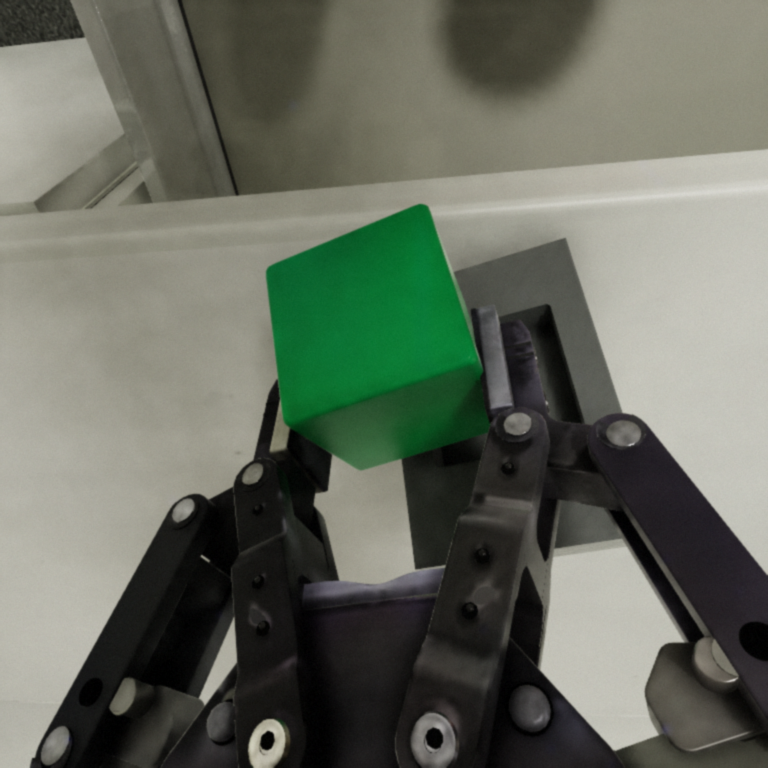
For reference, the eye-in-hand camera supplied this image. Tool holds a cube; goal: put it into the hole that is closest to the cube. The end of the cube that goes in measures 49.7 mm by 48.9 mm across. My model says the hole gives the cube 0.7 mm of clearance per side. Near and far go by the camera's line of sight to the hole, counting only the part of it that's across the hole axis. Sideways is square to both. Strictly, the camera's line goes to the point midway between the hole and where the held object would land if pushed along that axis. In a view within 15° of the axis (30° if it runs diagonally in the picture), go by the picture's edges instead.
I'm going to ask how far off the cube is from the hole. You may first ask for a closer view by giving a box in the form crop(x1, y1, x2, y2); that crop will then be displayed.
crop(240, 170, 680, 610)
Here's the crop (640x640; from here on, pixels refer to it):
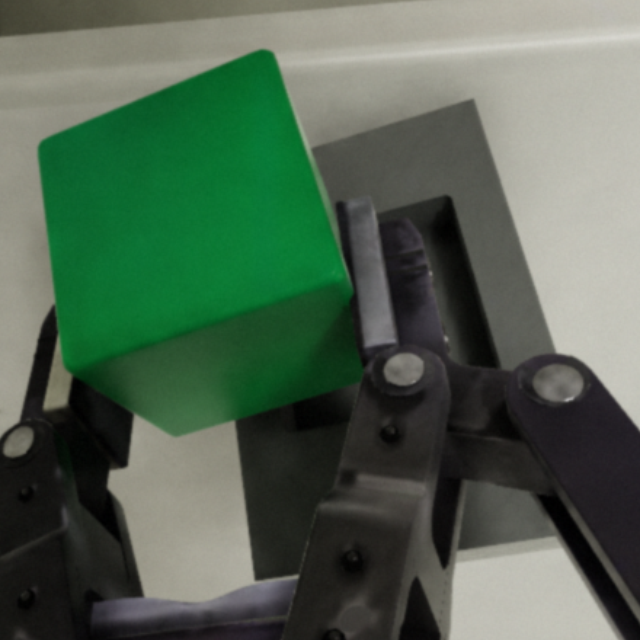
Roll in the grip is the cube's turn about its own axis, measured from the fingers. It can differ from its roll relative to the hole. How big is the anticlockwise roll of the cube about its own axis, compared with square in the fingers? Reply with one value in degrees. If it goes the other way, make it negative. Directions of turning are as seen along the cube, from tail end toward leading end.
7
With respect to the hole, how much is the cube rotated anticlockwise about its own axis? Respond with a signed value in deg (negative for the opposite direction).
5
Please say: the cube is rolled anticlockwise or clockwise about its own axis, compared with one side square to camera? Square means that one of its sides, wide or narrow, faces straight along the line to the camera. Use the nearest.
Clockwise
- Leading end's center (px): [251, 309]
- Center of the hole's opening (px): [369, 311]
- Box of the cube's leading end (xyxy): [138, 184, 387, 442]
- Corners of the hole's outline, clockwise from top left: [255, 246], [450, 192], [507, 389], [283, 435]
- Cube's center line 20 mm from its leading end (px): [223, 272]
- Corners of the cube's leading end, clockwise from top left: [138, 253], [325, 184], [387, 376], [171, 442]
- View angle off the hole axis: 24°
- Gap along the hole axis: 17.2 mm
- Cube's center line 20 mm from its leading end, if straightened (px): [222, 272]
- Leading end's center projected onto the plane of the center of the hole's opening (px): [272, 335]
